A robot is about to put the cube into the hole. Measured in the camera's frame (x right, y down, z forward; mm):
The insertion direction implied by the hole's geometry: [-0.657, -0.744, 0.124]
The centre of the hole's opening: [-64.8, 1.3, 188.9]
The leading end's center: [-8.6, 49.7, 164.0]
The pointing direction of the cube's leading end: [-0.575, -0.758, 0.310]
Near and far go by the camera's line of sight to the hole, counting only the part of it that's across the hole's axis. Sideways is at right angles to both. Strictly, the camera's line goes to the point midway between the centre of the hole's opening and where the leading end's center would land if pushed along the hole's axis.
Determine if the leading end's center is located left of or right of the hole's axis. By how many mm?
5.9 mm right
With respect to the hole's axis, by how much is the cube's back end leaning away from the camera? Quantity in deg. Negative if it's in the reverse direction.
-10
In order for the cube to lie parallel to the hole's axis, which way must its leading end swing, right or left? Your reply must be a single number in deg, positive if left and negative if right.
+7
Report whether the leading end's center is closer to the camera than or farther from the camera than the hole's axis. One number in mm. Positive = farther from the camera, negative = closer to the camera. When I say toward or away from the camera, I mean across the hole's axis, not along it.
-17.6
